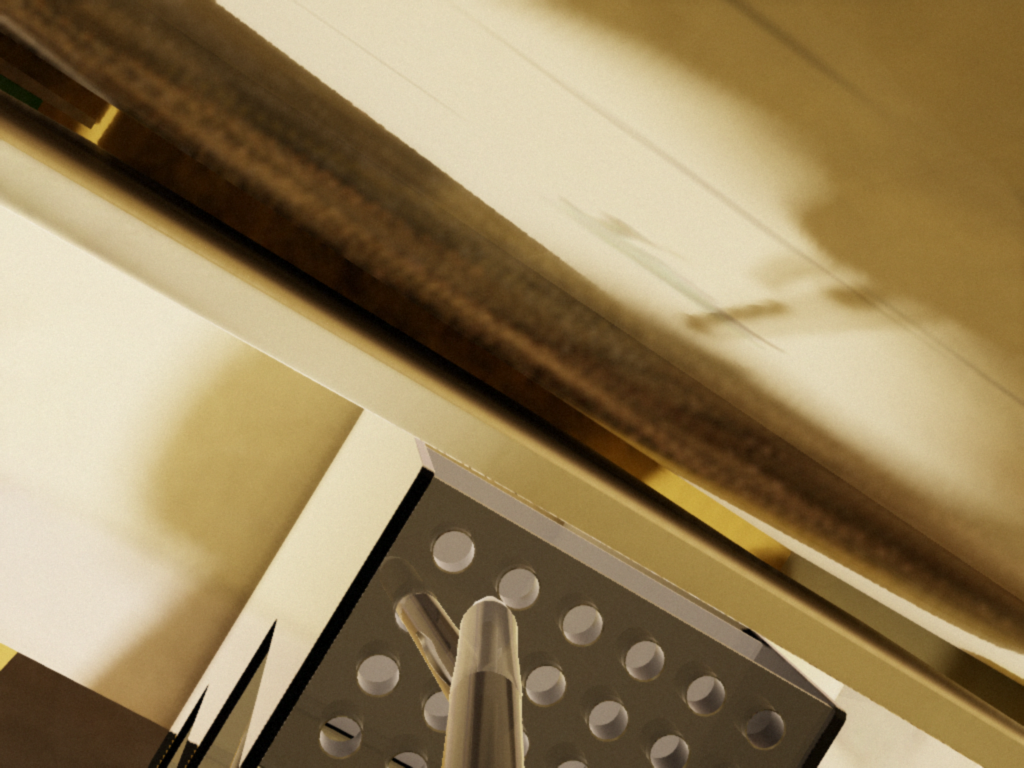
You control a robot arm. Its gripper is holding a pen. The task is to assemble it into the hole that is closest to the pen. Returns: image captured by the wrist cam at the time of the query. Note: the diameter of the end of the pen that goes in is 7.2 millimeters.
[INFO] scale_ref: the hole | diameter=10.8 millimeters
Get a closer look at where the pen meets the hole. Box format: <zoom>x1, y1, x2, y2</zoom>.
<zoom>370, 490, 620, 740</zoom>
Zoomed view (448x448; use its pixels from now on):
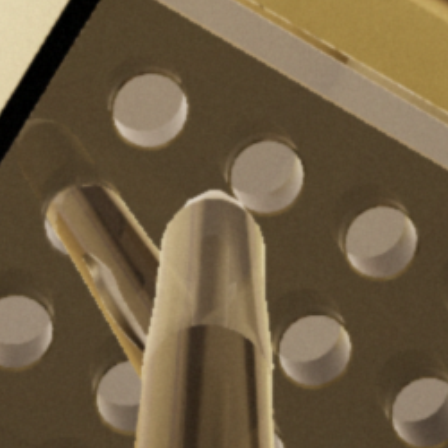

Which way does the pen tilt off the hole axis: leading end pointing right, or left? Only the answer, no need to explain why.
Right

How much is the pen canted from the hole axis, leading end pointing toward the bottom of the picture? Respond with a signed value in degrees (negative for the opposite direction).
1

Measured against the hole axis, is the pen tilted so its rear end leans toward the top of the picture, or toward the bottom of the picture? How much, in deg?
Up, 1°

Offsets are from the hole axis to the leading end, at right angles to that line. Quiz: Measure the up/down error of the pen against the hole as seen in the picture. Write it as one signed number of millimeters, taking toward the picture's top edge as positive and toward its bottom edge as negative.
+6.7 mm

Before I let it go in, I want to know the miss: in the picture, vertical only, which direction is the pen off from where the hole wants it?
Up
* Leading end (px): (214, 204)
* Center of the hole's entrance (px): (150, 110)
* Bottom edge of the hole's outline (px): (150, 147)
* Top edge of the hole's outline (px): (150, 73)
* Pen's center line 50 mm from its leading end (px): (208, 365)
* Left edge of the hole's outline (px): (112, 112)
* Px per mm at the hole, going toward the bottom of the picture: 6.7
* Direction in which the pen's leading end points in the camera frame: [-0.01, -0.07, 1.00]
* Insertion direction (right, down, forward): [-0.15, -0.09, 0.99]

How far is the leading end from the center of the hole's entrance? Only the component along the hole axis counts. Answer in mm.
Hard to tell when looking along the axis: probably 56 to 85 mm. A look from the side would help.
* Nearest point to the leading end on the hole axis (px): (209, 263)
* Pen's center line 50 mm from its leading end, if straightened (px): (288, 372)
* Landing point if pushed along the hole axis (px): (153, 65)
